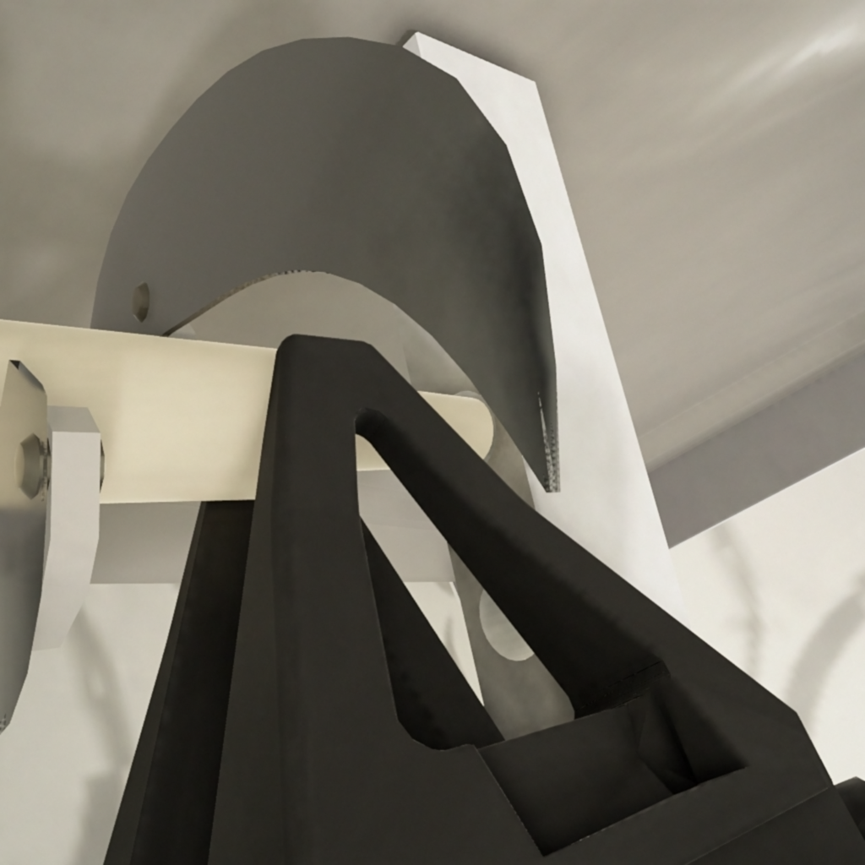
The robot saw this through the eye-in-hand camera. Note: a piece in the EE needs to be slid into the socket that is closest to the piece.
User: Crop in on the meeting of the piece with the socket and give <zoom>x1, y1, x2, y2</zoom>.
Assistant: <zoom>410, 370, 590, 550</zoom>
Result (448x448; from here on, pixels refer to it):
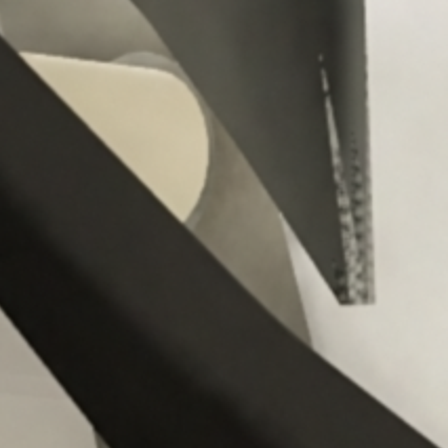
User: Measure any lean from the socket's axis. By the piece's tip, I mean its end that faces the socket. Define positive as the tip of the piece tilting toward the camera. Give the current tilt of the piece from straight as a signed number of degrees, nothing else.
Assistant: 3
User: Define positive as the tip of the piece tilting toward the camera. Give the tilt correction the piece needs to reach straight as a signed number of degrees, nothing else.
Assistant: -3
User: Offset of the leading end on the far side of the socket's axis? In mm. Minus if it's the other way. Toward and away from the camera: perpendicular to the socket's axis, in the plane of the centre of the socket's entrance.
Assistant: -4
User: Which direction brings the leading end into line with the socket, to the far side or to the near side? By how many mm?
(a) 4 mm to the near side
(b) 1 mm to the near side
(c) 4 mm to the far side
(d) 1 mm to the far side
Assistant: c
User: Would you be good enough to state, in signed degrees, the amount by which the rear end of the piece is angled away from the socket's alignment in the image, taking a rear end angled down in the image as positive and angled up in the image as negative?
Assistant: -3°
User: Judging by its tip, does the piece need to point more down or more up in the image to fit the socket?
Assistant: up
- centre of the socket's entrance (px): (140, 154)
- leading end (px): (150, 153)
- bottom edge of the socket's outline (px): (143, 256)
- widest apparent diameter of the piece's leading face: 170 px
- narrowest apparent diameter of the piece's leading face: 113 px
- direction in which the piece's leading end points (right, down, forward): [0.77, 0.03, 0.63]
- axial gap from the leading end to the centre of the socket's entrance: 3 mm
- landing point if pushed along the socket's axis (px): (179, 153)
